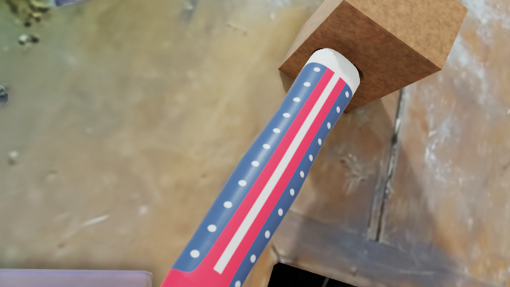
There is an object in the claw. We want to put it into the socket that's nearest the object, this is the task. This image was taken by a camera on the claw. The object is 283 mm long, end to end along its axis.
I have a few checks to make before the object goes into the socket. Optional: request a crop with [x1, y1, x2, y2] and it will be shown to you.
[210, 0, 470, 260]
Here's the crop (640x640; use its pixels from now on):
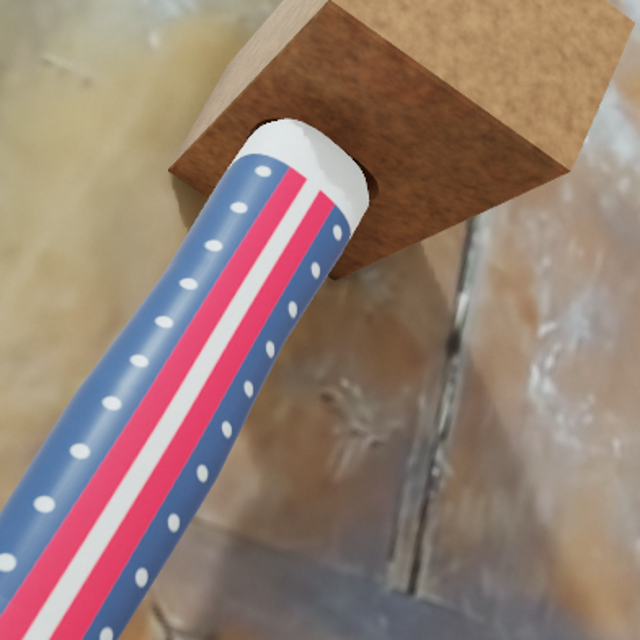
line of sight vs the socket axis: 59 degrees
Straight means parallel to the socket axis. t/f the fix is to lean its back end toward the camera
false
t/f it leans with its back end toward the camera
true
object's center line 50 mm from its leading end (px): (218,313)
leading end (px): (314,162)
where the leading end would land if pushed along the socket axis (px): (332,128)
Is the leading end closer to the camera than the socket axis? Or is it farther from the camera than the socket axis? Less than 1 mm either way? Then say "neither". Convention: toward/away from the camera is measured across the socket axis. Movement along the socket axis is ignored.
closer
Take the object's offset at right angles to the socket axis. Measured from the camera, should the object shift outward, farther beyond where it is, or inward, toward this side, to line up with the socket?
Outward
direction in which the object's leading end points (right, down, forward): [0.50, -0.71, 0.50]
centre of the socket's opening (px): (311,165)
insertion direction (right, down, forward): [0.47, -0.84, 0.27]
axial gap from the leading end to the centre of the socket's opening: 9.8 mm
